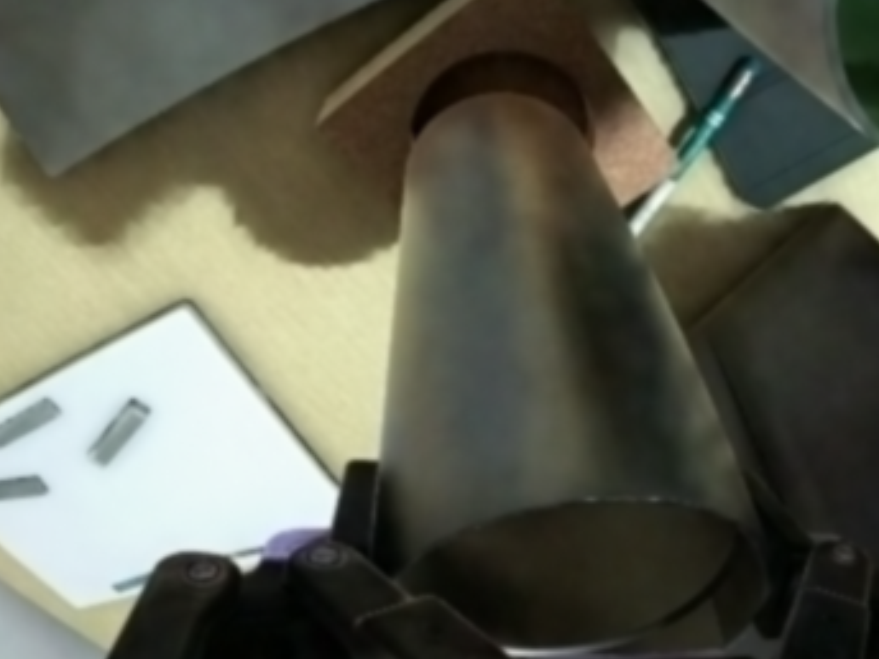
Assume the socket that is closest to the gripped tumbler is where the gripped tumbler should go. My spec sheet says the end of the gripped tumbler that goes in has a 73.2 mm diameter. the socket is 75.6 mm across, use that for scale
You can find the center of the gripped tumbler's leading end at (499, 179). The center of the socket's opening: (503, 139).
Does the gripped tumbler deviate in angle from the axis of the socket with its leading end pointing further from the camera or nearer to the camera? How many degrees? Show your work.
If it were straight, the gripped tumbler would be seen about 25° from end-on
It's seen about 26° from end-on
Its rear end leans 26 - 25 = 1° further from the camera, so its leading end points nearer to the camera
Final answer: Nearer, 1°
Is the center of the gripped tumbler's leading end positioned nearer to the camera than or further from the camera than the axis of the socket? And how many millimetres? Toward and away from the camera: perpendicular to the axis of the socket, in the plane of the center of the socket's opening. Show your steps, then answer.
Leading end at (499, 179), socket at (503, 139)
Gap along the axis ≈ 21.7 mm
Pushed straight in, it lands at (495, 157)
Its miss has a component of 16.6 px further from the camera
Scale that way ≈ 2.24 px/mm
Offset = 16.6 / 2.24 = 7.4 mm
Final answer: Further, 7.4 mm
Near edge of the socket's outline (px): (483, 52)
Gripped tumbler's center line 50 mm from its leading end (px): (512, 244)
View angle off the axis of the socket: 22°
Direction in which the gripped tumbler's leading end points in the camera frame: [0.04, -0.66, 0.75]
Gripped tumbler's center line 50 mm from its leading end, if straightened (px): (511, 241)
